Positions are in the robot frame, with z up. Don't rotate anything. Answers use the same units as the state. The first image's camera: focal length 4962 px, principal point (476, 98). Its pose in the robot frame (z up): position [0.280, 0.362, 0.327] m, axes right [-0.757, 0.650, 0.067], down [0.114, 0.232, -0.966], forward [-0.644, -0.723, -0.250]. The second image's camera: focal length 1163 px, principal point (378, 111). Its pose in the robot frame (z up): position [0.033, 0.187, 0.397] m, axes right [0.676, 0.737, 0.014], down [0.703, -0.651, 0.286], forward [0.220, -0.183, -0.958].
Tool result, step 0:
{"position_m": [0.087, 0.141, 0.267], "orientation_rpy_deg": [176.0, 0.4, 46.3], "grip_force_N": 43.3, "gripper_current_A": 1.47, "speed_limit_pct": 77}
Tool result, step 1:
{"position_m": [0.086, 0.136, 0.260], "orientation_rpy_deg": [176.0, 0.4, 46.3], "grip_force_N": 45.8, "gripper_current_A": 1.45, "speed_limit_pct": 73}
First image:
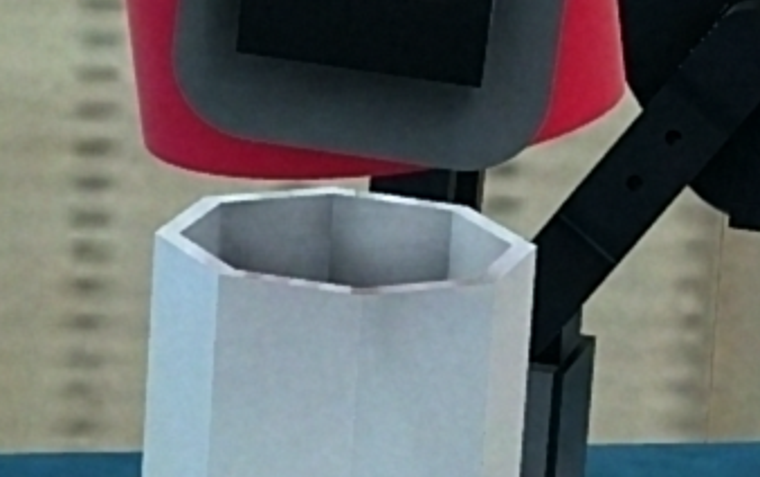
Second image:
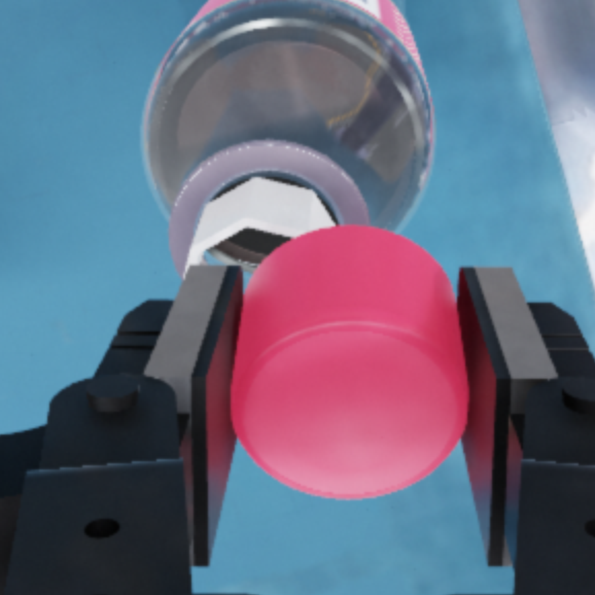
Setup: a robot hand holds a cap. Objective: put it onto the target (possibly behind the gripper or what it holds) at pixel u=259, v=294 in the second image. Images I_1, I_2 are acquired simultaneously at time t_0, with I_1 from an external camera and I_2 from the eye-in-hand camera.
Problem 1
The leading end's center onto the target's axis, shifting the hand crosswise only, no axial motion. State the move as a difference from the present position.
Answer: [-0.007, -0.012, 0.000]
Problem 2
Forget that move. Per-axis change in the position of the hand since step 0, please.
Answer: [-0.001, -0.005, -0.007]
